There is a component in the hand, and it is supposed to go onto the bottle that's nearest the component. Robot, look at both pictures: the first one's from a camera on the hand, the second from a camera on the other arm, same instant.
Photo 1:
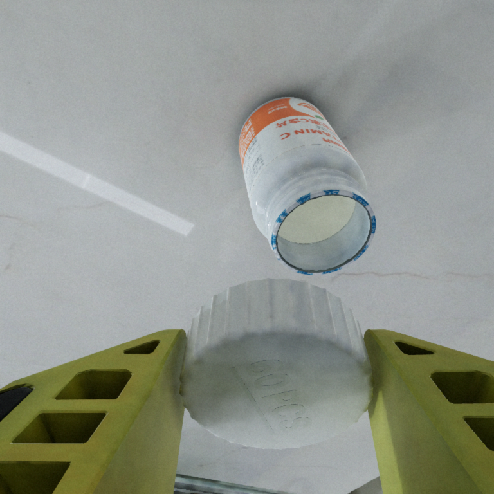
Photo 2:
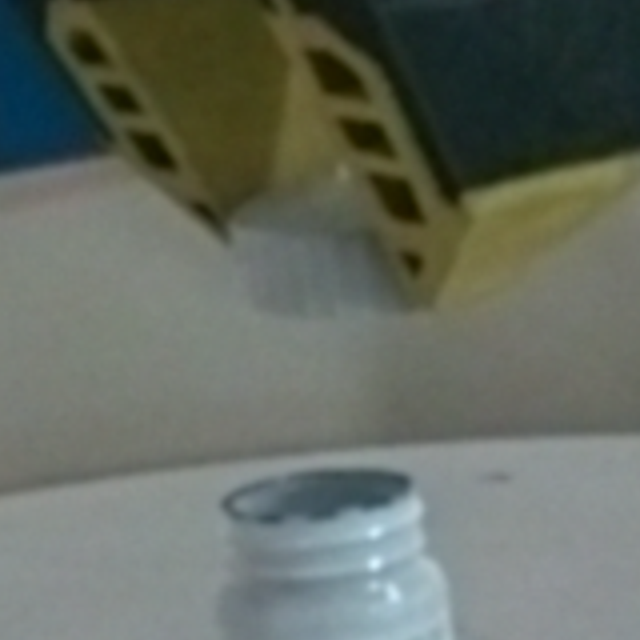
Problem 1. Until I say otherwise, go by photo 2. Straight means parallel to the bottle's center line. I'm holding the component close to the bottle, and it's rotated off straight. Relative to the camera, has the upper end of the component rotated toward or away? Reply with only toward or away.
toward
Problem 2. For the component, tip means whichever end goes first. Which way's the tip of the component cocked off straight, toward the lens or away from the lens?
Away
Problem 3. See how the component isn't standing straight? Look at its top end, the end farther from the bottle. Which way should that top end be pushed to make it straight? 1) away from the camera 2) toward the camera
1
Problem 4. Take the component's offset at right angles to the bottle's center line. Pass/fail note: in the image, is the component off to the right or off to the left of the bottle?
Off to the right
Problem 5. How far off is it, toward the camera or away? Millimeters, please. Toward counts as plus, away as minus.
+21 mm
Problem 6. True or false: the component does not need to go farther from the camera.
False
